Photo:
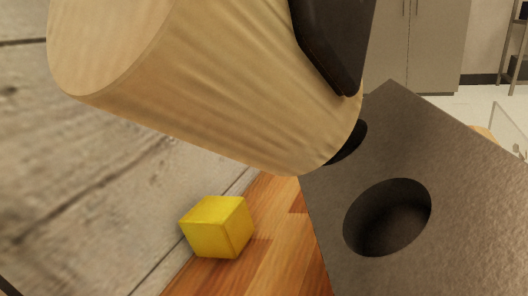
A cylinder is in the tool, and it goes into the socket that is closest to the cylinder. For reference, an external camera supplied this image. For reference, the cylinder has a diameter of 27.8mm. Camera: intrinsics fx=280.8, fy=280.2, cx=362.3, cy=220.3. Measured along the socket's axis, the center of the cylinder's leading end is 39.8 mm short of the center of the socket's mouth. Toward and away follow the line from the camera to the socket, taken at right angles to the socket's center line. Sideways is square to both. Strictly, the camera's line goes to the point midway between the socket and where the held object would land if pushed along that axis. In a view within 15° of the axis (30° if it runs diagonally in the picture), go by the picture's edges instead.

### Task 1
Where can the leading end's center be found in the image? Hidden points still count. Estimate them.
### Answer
(298, 107)
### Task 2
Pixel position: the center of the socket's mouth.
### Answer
(383, 214)
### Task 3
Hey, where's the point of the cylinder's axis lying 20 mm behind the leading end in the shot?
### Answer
(202, 32)
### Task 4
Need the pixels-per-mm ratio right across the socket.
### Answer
3.4
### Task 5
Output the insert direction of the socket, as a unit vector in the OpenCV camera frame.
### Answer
[0.46, 0.56, 0.69]
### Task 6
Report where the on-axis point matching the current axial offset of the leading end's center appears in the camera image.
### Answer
(301, 99)
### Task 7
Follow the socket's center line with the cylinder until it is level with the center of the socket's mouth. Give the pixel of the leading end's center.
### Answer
(383, 222)
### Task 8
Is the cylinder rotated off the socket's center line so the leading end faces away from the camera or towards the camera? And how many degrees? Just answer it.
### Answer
Away, 26.7°
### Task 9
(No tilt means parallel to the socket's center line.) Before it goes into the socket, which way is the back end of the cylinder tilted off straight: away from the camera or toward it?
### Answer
The back end is tilted 26.7° toward the camera.
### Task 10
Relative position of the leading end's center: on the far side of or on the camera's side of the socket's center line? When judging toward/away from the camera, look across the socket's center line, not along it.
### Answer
Camera's side
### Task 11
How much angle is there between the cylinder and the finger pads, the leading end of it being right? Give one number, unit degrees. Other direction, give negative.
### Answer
0.0
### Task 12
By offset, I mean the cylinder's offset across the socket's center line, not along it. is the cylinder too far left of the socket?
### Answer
yes
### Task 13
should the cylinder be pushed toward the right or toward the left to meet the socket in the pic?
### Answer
toward the right
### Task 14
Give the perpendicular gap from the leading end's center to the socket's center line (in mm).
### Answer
3 mm
